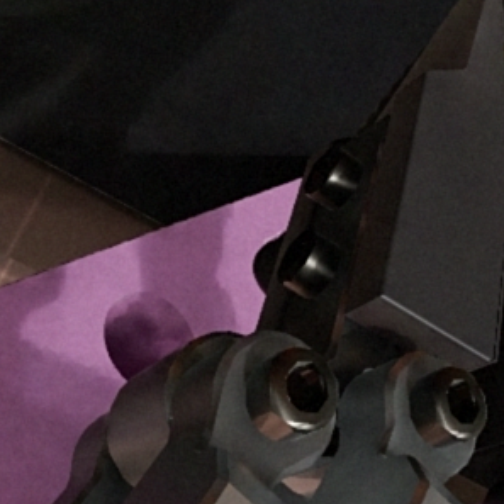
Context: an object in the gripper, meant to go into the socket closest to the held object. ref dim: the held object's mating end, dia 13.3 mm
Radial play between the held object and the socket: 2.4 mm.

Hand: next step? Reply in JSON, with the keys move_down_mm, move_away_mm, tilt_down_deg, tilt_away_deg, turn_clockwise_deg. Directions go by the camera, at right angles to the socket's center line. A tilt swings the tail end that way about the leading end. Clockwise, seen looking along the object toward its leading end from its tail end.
{"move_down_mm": -3.9, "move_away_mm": -0.7, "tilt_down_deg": 16, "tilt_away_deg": -12, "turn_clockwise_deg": 0}

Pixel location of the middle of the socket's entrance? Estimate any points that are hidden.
(152, 341)

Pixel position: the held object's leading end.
(279, 291)

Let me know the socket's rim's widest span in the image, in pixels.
109 px

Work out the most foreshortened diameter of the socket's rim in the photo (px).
84 px

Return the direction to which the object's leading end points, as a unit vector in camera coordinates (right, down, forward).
[-0.65, 0.73, 0.23]

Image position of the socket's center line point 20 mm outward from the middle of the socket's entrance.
(232, 291)

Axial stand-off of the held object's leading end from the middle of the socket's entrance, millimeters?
27.2 mm

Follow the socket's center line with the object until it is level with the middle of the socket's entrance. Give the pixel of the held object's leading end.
(167, 359)
